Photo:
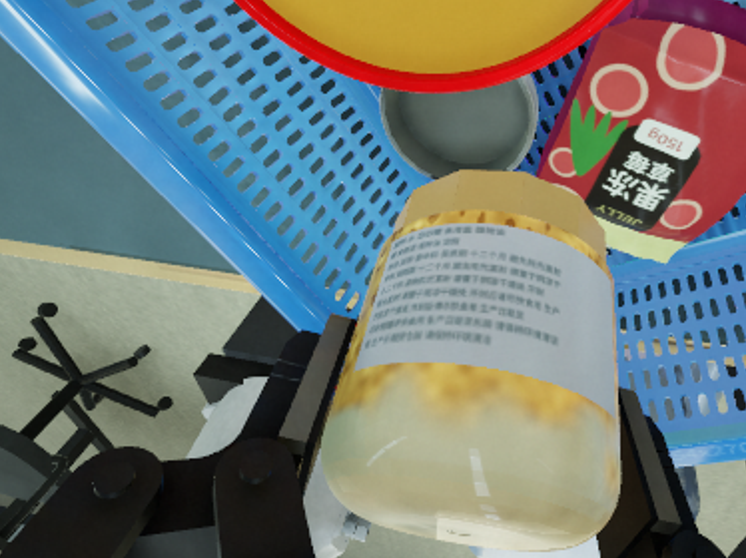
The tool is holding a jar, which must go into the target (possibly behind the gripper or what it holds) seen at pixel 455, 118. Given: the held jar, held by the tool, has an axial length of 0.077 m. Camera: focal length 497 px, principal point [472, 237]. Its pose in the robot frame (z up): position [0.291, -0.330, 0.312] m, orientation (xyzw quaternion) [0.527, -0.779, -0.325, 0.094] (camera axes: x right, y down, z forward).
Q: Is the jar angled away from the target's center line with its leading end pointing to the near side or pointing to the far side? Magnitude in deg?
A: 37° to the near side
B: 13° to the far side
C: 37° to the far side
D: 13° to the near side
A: D
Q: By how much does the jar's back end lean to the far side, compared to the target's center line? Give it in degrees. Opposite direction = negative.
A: +13
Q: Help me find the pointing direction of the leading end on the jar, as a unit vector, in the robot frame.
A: [0.25, -0.06, -0.97]
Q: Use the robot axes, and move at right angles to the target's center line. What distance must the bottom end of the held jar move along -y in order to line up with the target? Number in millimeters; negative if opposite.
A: -27.7
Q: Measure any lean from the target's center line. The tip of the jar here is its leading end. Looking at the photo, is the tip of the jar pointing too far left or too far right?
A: It's pointing too far left.
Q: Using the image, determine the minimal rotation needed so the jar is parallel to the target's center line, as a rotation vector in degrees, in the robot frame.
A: [4, 14, 0]
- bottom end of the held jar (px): [498, 243]
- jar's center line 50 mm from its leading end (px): [476, 406]
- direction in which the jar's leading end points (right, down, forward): [0.14, -0.79, 0.60]
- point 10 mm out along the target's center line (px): [450, 128]
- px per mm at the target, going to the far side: 2.1
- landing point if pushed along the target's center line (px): [527, 128]
